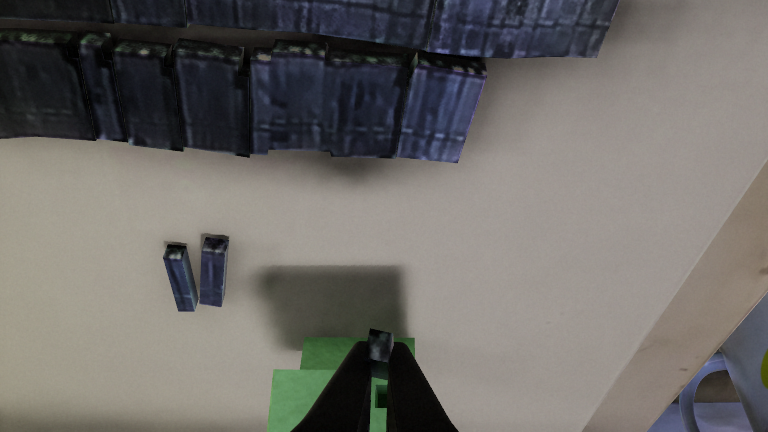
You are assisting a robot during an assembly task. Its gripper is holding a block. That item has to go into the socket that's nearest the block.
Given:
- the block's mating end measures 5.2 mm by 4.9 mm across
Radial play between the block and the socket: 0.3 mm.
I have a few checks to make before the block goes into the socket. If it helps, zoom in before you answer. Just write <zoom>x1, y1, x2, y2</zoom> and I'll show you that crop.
<zoom>320, 292, 460, 432</zoom>
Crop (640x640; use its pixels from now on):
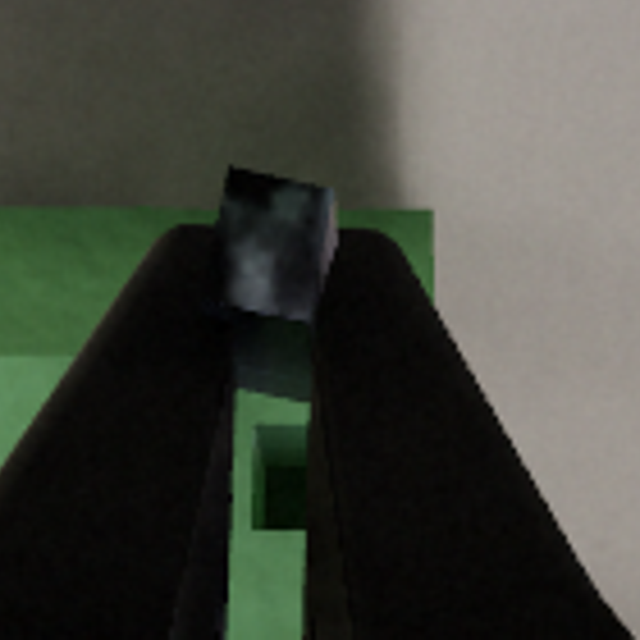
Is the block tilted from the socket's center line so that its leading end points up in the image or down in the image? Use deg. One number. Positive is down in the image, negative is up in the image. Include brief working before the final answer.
Leading end at (276, 339)
20 mm back along its center line: (240, 253)
If it were straight, that would be at (251, 210)
The difference has a component of 43.3 px down in the image
At about 26.18 px/mm, that's 43.3 / 26.18 = 1.7 mm
Its tail end leans asin(1.7 / 20) = 5° that way, so its leading end points up in the image
Answer: -5
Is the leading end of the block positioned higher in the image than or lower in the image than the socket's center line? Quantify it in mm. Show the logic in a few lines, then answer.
Leading end at (276, 339), socket at (306, 476)
Gap along the axis ≈ 28.9 mm
Pushed straight in, it lands at (301, 469)
Its miss has a component of 7.2 px up in the image
Scale that way ≈ 19.1 px/mm
Offset = 7.2 / 19.1 = 0.4 mm
Answer: Higher, 0.4 mm
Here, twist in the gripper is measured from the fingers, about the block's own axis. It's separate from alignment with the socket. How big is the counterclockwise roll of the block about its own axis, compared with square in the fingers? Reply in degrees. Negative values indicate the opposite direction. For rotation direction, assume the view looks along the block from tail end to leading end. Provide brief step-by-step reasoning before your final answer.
Across its leading end, its midline runs from (224, 328) to (329, 349)
Square in the fingers, that would run from (222, 337) to (330, 340)
So it's rolled about 10° clockwise
Answer: -10
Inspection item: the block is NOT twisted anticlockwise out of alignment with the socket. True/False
True
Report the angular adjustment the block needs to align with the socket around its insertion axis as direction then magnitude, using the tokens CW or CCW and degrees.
CCW 11
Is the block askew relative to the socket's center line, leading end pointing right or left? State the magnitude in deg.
Right, 1 degree
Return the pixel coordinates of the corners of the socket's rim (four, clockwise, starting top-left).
(253, 423), (361, 424), (360, 531), (250, 530)
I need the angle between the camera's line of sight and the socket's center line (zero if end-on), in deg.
11 degrees
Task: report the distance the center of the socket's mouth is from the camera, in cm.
15.1 cm
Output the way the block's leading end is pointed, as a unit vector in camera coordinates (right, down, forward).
[0.06, 0.39, 0.92]
